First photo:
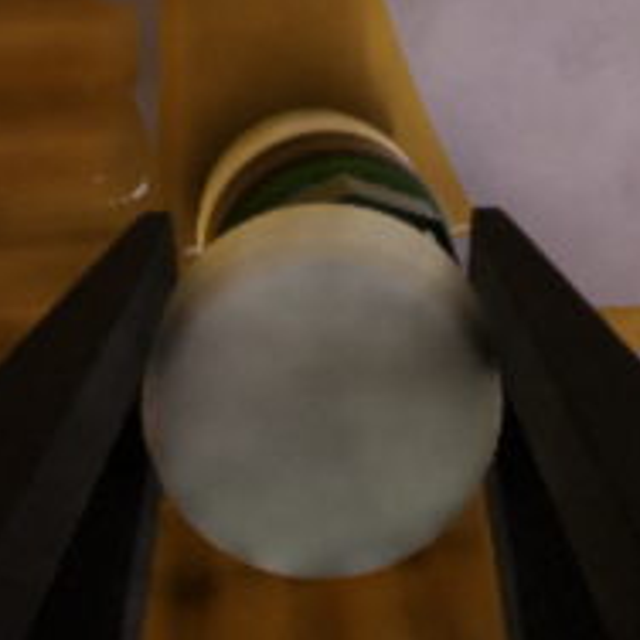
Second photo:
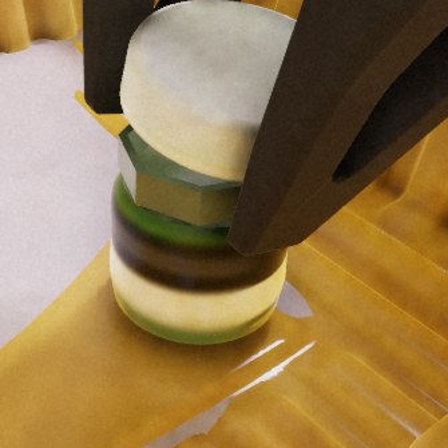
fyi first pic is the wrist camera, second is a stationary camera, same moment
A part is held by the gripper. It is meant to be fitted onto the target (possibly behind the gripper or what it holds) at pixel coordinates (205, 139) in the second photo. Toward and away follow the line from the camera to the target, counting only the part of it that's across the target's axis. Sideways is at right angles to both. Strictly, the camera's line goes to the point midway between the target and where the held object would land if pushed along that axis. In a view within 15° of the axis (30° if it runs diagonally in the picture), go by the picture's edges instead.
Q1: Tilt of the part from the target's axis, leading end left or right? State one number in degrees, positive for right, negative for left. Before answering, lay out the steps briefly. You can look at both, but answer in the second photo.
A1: Leading end at [229, 107]
10 mm back along its center line: [245, 52]
If it were straight, that would be at [233, 46]
The difference has a component of 11.9 px right
At about 7.16 px/mm, that's 11.9 / 7.16 = 1.7 mm
Its tail end leans asin(1.7 / 10) = 10° that way, so its leading end points left
Final answer: -10

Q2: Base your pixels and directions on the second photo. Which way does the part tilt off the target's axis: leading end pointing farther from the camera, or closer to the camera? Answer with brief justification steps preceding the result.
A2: Leading end at [229, 107]
10 mm back along its center line: [245, 52]
If it were straight, that would be at [233, 46]
The difference has a component of 3.4 px closer to the camera
At about 3.22 px/mm, that's 3.4 / 3.22 = 1.1 mm
Its tail end leans asin(1.1 / 10) = 6° that way, so its leading end points farther from the camera
Final answer: farther

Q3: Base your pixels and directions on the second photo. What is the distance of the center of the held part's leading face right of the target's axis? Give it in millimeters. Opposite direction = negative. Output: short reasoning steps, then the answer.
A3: Leading end at [229, 107], target at [205, 139]
Gap along the axis ≈ 7.9 mm
Pushed straight on, it lands at [226, 152]
Its miss has a component of 22.0 px right
Scale that way ≈ 6.51 px/mm
Offset = 22.0 / 6.51 = 3.4 mm
Final answer: +3.4

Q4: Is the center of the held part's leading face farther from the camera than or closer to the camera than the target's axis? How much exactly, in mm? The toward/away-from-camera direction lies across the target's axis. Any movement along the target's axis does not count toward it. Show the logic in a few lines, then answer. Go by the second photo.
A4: The second photo: leading end at [229, 107], target at [205, 139]
The first photo: leading end at [323, 362], target at [353, 318]
Let g be the gap along the axis, d the offset away from the second photo's camera, and s the offset to the right in the second photo
s ≈ 3.4 mm
In the second photo it looks 4.9 mm out along the axis: 0.84 g + 0.54 d - 0.01 s = 4.9
In the first photo it looks 2.4 mm out along the axis: 0.48 g + 0.81 d + 0.35 s = 2.4
Solving: g = 7.9 mm, d = -3.2 mm
Final answer: 3.2 mm closer
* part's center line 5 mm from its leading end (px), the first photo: [323, 392]
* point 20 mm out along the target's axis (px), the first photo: [401, 424]
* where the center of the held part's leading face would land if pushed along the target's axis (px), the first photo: [310, 324]

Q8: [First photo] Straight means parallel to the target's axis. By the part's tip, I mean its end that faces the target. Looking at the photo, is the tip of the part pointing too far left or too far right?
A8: It's pointing too far right.

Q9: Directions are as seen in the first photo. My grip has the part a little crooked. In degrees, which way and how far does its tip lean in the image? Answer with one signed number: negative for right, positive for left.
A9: -11°
